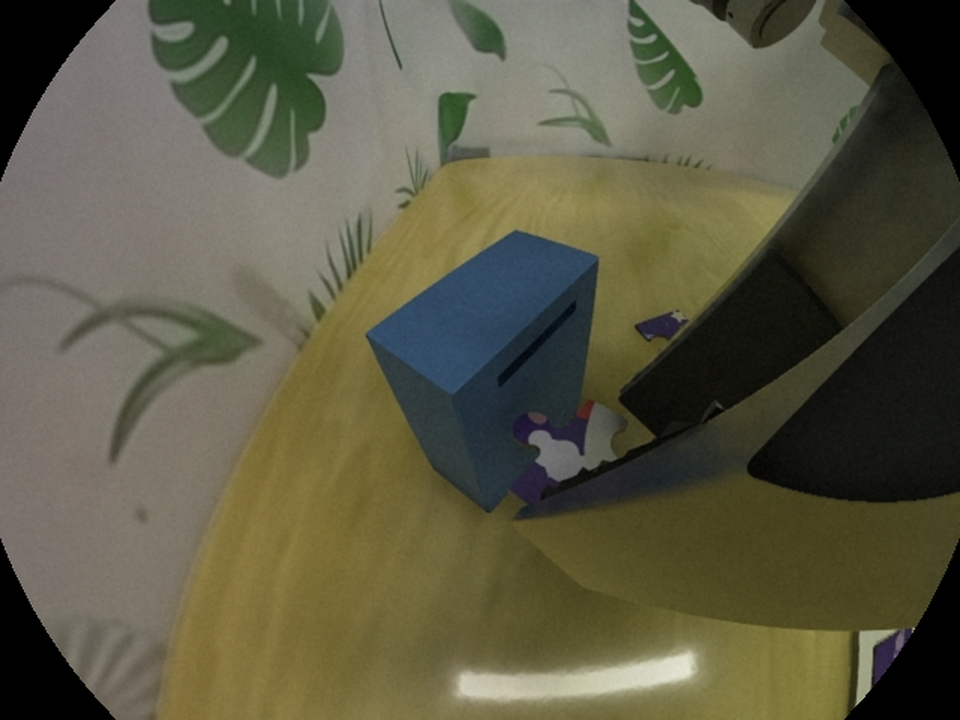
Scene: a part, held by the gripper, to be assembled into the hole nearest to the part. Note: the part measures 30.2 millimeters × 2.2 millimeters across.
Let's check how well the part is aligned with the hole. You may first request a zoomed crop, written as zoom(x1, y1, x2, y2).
zoom(340, 190, 750, 600)
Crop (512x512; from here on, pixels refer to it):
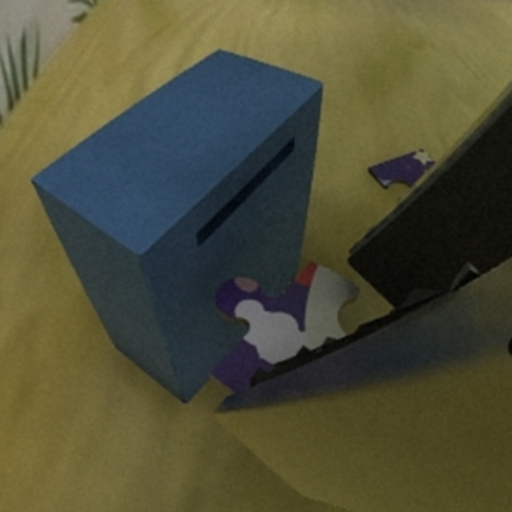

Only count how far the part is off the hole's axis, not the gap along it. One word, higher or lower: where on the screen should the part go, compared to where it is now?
higher

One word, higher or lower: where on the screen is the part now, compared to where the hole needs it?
lower

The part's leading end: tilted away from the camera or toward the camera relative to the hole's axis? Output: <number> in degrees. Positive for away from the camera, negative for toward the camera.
4.5

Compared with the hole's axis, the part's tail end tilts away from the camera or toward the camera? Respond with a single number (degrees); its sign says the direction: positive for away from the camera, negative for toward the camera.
-4.5

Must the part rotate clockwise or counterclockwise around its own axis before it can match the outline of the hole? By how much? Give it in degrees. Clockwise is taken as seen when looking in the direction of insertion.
Counterclockwise, 1.9°

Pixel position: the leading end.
[221, 288]

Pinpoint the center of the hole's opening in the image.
[251, 186]

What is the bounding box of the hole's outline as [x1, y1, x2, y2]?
[195, 135, 295, 248]

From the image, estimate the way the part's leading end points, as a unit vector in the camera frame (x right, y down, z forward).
[-0.71, -0.40, 0.58]

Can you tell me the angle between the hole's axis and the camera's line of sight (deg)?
66.2°

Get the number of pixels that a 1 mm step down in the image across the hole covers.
5.4

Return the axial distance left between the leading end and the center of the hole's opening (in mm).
3 mm

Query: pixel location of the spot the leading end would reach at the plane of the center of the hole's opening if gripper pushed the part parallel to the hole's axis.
[208, 279]
